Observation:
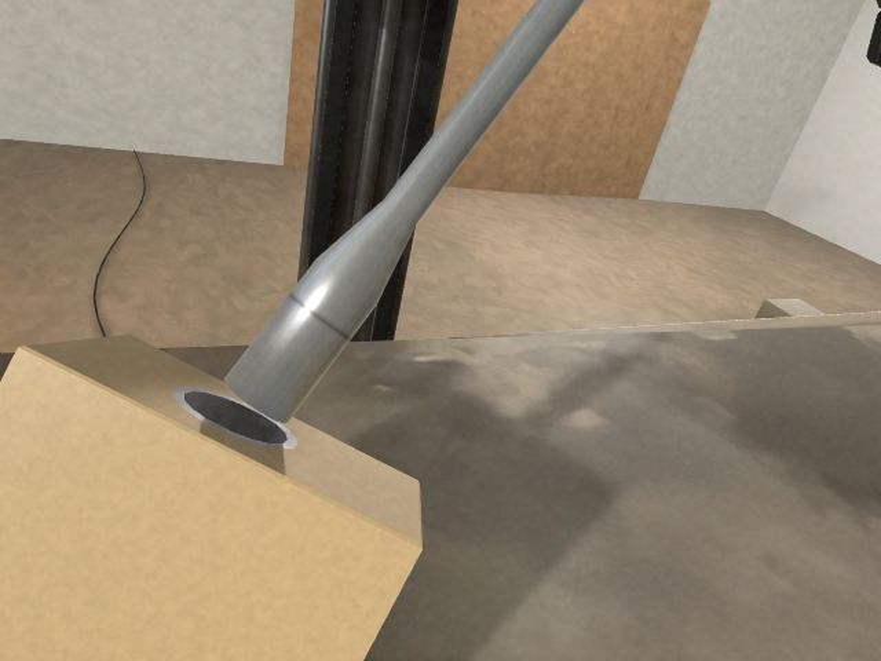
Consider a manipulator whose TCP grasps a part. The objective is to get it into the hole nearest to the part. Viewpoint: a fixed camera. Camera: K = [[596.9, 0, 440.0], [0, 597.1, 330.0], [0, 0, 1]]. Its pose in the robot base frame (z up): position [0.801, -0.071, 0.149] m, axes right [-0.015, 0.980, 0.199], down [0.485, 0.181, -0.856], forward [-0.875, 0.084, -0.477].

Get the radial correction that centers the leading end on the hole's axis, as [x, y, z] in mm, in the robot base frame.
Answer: [2.7, -1.4, 1.8]

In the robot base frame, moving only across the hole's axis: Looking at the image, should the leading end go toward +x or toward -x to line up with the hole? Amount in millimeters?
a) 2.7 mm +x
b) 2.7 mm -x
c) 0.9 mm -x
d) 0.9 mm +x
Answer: a

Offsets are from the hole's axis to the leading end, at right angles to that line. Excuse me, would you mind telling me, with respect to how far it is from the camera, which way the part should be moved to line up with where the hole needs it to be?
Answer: Nearer the camera

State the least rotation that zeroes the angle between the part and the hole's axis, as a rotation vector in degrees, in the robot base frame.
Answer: [7, 4, 2]

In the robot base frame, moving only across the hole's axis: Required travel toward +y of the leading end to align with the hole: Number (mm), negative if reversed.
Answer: -1.4

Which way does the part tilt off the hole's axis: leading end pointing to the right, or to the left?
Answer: Left

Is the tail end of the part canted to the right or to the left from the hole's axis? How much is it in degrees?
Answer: Right, 8°

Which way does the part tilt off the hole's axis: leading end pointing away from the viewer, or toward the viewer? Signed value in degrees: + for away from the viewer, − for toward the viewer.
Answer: -3

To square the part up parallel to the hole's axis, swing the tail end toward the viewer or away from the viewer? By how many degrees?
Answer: Toward, 3°

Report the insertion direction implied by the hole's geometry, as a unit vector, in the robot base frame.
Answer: [0.42, -0.30, -0.86]

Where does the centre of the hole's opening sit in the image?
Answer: [237, 417]

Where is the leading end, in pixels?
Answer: [255, 402]

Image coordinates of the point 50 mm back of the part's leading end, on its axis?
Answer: [400, 200]

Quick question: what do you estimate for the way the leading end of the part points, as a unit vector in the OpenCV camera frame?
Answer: [-0.57, 0.82, -0.07]

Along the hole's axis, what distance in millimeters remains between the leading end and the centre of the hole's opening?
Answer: 3.4 mm

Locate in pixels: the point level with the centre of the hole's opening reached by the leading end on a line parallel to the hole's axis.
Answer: [248, 417]
